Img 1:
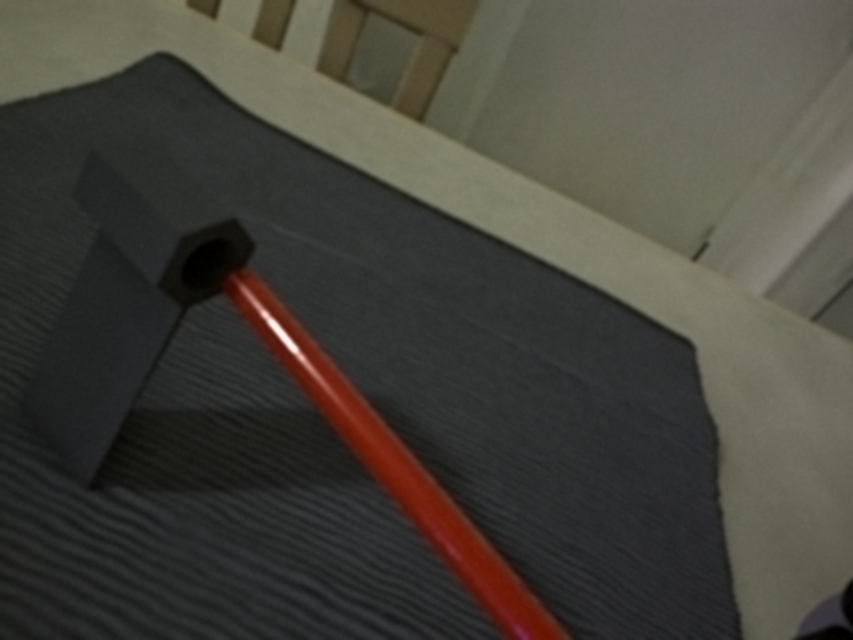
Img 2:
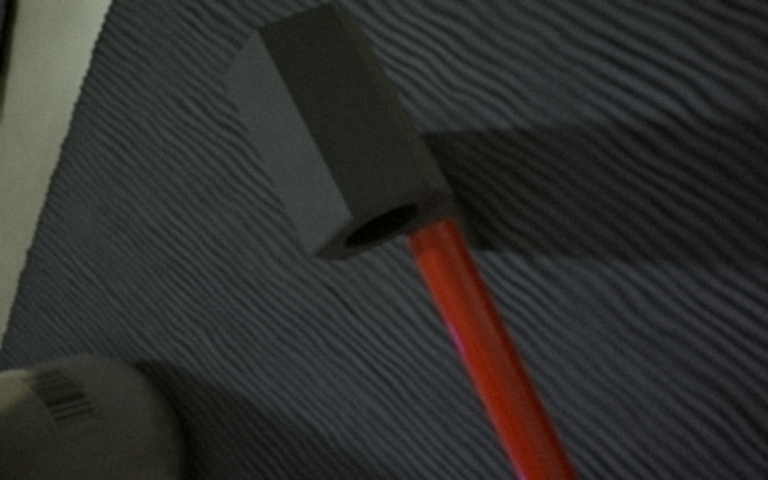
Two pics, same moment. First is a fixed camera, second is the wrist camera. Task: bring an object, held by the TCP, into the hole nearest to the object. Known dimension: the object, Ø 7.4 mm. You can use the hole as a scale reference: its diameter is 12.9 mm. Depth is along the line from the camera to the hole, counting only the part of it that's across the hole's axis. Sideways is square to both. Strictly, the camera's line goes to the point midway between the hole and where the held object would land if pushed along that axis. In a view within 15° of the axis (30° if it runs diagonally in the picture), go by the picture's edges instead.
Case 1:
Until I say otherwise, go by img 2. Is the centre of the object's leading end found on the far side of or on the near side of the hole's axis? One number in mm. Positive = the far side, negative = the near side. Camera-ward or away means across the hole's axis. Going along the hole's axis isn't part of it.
0
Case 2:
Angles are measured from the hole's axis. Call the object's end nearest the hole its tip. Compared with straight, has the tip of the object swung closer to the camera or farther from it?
closer
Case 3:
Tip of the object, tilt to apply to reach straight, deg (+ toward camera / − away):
-4°
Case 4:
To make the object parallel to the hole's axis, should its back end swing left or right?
Right
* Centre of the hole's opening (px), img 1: [209, 265]
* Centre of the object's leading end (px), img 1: [238, 282]
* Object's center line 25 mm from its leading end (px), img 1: [307, 364]
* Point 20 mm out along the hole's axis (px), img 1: [272, 326]
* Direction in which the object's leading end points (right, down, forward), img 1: [-0.65, -0.66, 0.37]
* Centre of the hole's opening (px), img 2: [383, 226]
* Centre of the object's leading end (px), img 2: [430, 229]
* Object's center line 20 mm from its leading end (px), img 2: [490, 356]
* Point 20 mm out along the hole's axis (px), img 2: [447, 348]
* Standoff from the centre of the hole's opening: 4 mm
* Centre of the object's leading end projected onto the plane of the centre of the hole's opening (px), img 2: [418, 207]
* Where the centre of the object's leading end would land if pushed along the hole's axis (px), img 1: [227, 271]
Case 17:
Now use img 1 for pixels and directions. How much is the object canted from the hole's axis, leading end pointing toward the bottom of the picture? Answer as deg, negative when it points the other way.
-5
